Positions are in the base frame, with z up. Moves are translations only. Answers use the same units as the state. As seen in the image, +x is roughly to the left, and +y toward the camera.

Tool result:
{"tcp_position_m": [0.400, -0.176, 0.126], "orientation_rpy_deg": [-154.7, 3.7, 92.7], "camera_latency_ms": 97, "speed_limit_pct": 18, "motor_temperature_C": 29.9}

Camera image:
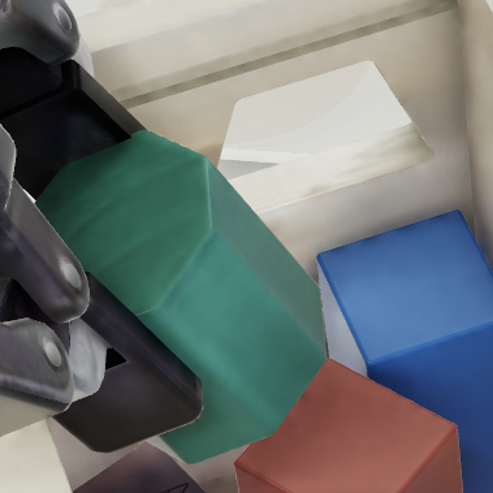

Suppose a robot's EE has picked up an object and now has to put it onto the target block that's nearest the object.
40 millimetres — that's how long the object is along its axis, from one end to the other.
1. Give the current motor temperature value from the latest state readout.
29.9 C
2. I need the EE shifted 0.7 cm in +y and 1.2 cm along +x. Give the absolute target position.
[0.412, -0.169, 0.126]
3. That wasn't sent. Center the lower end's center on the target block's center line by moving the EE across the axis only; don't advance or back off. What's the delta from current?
[-0.018, -0.010, 0.000]
